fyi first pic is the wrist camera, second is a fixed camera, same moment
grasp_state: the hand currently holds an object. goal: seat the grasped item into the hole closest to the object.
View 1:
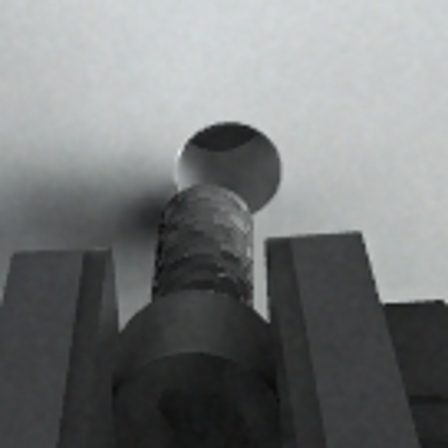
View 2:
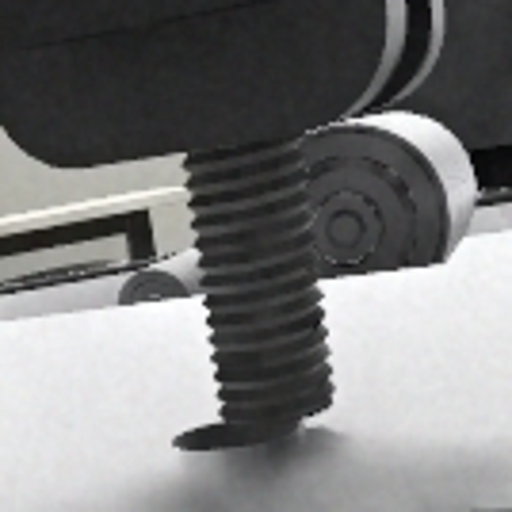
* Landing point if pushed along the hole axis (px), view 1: (205, 214)
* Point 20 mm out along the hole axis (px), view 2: (192, 137)
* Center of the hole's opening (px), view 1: (228, 172)
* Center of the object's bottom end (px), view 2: (277, 409)
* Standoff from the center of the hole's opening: 1.8 mm
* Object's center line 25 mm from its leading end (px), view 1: (196, 406)
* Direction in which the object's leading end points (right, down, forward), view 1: [0.04, -0.27, 0.96]
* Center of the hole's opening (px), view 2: (234, 431)
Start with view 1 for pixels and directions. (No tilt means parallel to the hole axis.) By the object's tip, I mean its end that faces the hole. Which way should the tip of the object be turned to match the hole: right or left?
Left
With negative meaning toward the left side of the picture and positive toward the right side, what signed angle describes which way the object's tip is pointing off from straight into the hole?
+4.2°
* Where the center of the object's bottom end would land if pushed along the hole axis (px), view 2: (280, 435)
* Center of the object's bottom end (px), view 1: (206, 225)
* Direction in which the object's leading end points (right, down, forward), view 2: [0.18, 0.92, 0.36]
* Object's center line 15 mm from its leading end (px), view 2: (246, 181)
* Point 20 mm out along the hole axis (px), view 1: (244, 295)
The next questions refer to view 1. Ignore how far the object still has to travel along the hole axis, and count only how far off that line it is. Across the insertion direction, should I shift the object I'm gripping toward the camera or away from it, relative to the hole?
I should shift it toward the camera.
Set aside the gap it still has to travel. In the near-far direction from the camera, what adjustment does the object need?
Move it nearer the camera.
